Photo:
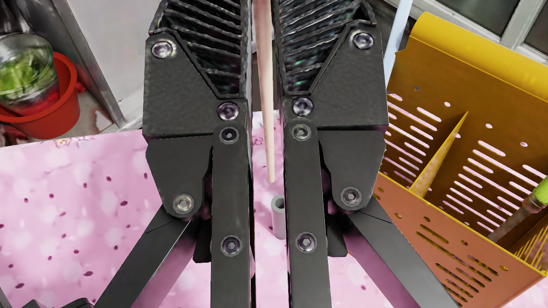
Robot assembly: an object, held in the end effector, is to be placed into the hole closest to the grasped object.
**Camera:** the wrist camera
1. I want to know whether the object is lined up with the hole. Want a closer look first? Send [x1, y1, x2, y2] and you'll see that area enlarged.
[210, 120, 310, 220]
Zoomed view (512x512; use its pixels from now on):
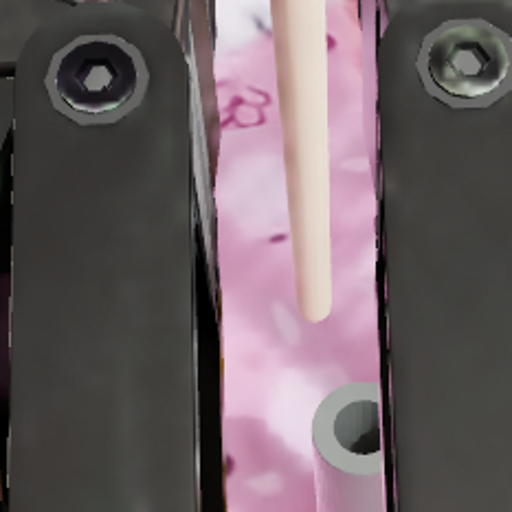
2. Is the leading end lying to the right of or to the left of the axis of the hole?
left
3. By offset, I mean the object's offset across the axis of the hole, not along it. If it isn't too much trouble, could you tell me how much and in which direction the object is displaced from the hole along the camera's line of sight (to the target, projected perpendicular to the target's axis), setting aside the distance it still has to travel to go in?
2.0 mm away from the camera
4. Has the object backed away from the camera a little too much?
Yes
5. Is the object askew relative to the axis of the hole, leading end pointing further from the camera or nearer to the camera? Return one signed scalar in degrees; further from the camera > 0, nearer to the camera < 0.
6
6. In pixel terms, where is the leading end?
x=314, y=309
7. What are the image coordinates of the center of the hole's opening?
x=363, y=427
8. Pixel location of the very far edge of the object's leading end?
x=313, y=294
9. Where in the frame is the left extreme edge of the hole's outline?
x=333, y=428
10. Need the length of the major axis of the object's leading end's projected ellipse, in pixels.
34 px
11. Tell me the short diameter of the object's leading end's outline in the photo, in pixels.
31 px
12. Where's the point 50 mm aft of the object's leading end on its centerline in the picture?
x=304, y=132
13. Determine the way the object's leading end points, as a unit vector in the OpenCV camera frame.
[0.02, 0.45, 0.89]
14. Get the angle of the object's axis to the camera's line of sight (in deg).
24 deg
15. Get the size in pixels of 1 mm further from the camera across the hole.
6.3
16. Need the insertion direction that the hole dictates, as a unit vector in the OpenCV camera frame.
[0.03, 0.55, 0.84]
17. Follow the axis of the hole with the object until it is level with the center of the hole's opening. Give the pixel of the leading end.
x=321, y=417
